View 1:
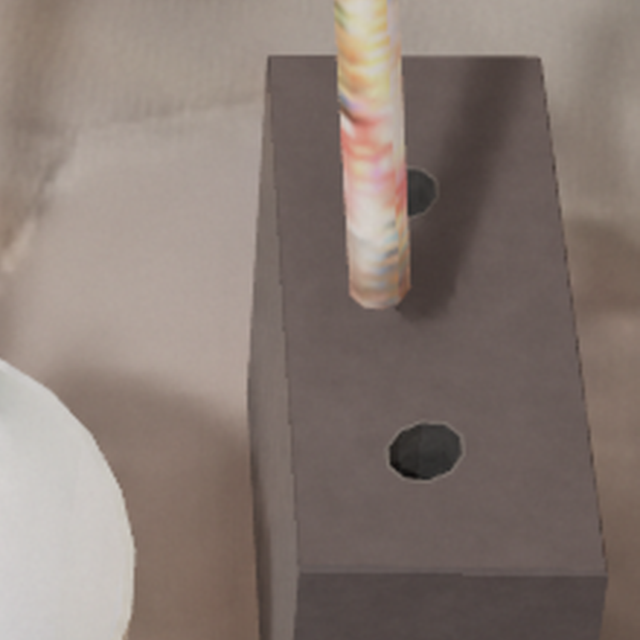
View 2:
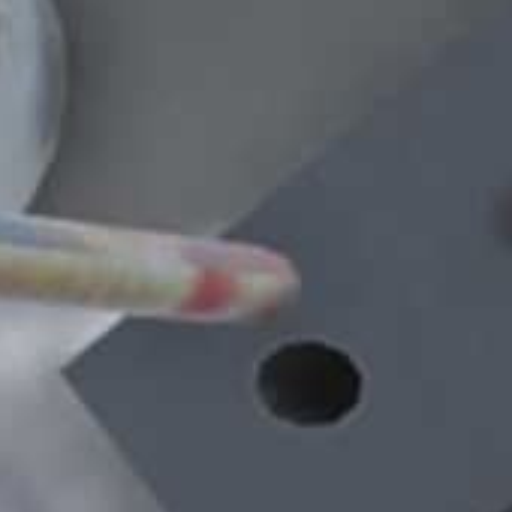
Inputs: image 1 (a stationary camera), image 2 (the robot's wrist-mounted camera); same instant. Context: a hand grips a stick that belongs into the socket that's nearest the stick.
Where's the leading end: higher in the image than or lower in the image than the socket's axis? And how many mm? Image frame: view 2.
Higher, 5.7 mm

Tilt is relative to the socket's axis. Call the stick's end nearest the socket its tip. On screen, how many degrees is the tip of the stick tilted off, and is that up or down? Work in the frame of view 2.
2°, down

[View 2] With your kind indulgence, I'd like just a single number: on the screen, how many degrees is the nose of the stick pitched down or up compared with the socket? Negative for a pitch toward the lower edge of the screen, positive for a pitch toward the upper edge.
-2°

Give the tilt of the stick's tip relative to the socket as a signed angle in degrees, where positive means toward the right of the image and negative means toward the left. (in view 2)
+7°
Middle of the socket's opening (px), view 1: [425, 451]
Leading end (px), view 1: [380, 289]
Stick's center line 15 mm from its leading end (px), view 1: [374, 161]
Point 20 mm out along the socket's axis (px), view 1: [443, 273]
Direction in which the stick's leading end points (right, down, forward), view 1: [0.17, 0.68, 0.71]
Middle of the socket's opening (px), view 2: [308, 383]
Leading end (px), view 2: [256, 286]
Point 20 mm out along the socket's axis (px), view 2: [222, 388]
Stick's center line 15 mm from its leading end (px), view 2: [155, 275]
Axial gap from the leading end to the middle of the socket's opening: 14.1 mm
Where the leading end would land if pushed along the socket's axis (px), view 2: [315, 288]
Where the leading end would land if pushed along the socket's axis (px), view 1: [369, 413]
